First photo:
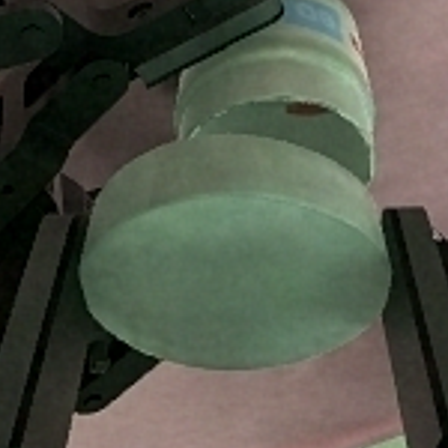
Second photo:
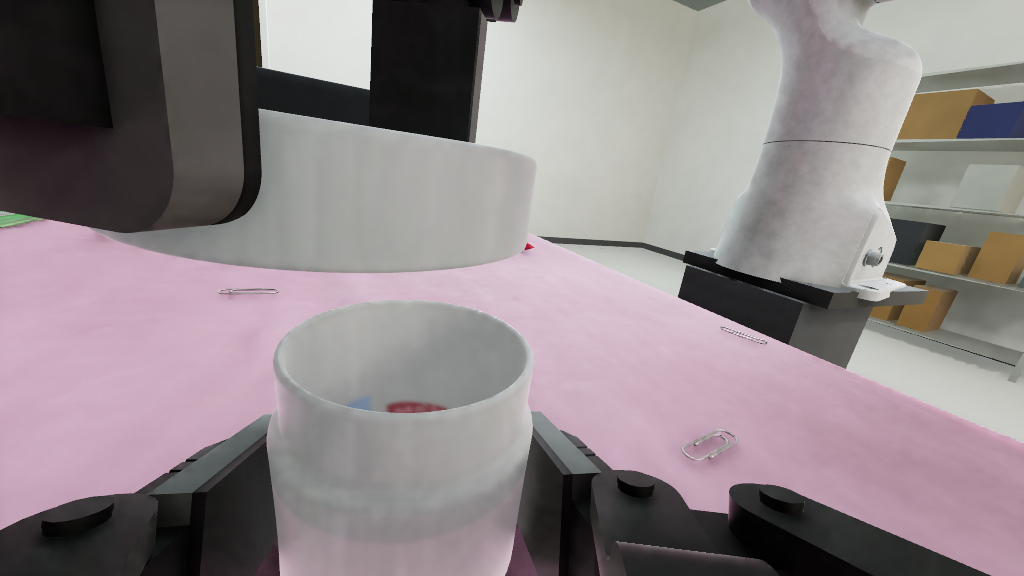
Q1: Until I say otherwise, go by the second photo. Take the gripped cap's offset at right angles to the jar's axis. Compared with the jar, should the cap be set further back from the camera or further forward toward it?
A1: Further back
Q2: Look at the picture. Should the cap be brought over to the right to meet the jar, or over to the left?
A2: right
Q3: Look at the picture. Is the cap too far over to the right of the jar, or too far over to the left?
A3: left
